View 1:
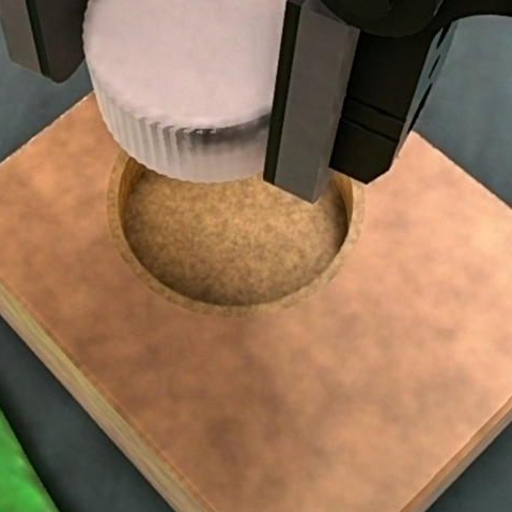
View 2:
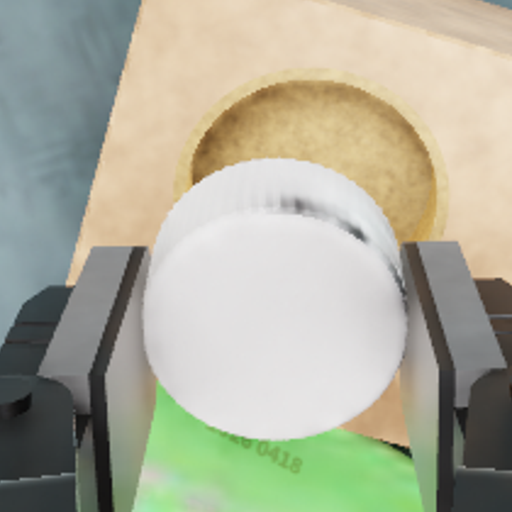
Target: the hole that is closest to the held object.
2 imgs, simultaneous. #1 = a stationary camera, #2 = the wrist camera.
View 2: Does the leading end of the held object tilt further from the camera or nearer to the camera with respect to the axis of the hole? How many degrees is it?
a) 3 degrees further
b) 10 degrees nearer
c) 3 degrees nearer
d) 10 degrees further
c
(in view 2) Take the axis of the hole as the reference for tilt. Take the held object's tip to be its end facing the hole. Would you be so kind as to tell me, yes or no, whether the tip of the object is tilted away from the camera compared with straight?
No
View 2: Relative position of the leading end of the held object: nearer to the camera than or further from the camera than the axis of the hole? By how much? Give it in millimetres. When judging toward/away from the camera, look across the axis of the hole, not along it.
Nearer, 2 mm
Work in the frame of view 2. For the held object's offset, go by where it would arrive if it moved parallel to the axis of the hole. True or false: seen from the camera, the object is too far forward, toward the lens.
True
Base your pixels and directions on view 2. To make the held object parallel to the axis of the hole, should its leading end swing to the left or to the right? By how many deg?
Right, 1 degree
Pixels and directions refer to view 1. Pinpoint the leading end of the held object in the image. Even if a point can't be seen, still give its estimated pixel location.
(210, 83)
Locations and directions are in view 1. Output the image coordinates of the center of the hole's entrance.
(234, 196)
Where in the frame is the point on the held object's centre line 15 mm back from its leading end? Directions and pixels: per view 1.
(205, 23)
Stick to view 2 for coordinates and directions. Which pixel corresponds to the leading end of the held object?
(276, 266)
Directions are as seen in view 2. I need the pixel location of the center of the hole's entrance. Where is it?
(311, 199)
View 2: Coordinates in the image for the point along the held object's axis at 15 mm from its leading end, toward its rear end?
(275, 328)
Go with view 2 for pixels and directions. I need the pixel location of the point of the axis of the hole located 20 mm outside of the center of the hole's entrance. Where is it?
(311, 256)
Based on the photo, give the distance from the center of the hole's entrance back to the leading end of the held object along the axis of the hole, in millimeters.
27 mm
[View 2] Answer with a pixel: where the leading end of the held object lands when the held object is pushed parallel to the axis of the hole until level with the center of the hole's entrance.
(281, 189)
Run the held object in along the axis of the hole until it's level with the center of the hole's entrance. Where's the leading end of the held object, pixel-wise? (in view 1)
(215, 176)
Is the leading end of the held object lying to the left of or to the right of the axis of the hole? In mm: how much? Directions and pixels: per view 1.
Left, 3 mm
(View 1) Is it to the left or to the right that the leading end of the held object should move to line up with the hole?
Right
